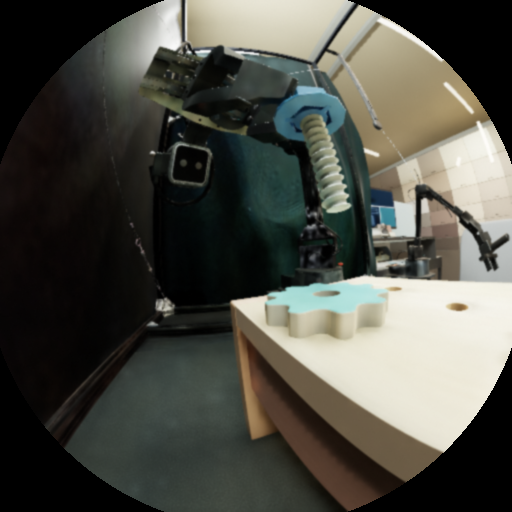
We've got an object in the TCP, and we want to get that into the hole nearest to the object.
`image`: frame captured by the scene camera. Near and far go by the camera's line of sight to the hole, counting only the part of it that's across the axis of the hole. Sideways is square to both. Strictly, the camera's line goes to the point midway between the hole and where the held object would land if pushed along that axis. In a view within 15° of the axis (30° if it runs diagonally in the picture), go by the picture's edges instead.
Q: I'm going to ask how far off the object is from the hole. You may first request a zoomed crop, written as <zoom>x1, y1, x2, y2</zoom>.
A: <zoom>250, 100, 510, 360</zoom>
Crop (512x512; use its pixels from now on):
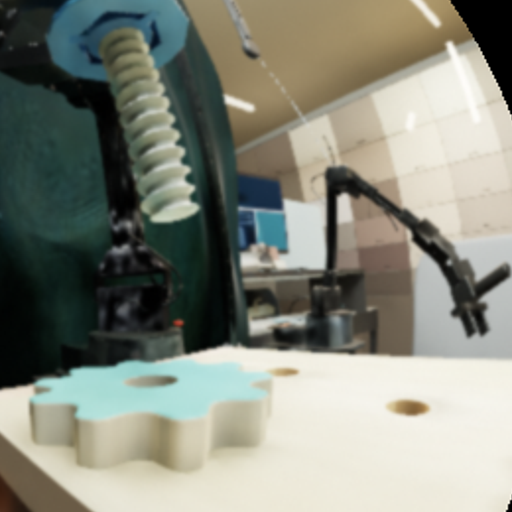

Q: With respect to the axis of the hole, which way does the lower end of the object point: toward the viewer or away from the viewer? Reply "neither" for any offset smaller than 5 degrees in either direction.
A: neither

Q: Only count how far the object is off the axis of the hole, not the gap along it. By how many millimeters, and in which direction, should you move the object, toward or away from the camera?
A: 5 mm away from the camera

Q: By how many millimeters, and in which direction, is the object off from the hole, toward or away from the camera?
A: 5 mm toward the camera

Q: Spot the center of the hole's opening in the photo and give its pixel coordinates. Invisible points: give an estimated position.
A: (150, 380)

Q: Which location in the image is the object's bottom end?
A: (175, 217)

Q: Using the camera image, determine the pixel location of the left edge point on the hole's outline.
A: (122, 381)

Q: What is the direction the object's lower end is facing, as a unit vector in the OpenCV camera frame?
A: [0.13, 0.99, -0.05]

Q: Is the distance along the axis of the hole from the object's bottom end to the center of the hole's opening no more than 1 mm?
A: No

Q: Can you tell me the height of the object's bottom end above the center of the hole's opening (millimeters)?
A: 33

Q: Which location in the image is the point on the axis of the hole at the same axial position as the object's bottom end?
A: (139, 225)

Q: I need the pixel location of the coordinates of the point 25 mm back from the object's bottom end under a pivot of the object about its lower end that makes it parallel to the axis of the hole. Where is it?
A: (154, 105)
